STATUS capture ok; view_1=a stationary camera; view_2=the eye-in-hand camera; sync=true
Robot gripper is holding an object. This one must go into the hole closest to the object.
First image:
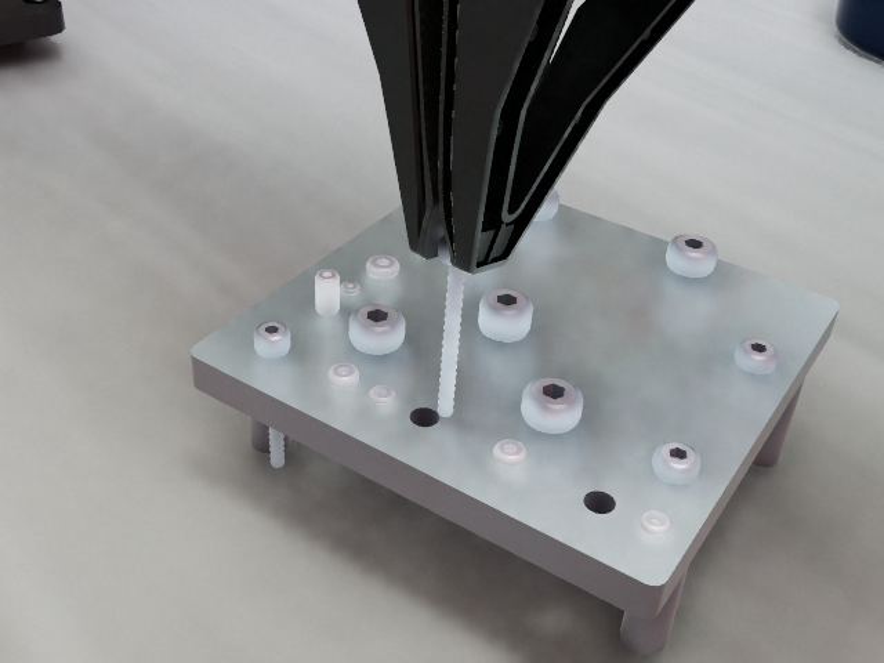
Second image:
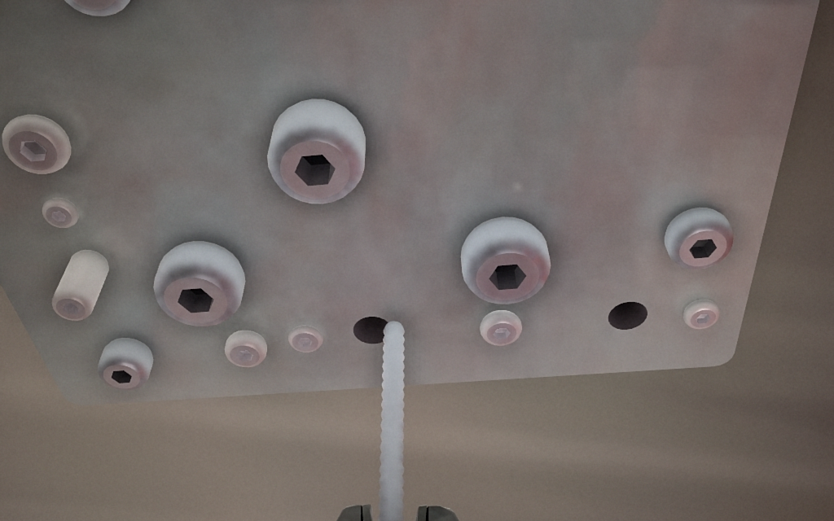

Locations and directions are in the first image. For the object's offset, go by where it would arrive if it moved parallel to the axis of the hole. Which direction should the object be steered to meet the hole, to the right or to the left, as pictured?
It should be steered to the left.
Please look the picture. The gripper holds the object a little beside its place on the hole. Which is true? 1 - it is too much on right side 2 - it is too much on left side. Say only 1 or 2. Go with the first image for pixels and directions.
1
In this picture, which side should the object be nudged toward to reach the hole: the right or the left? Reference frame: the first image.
It should be nudged toward the left.
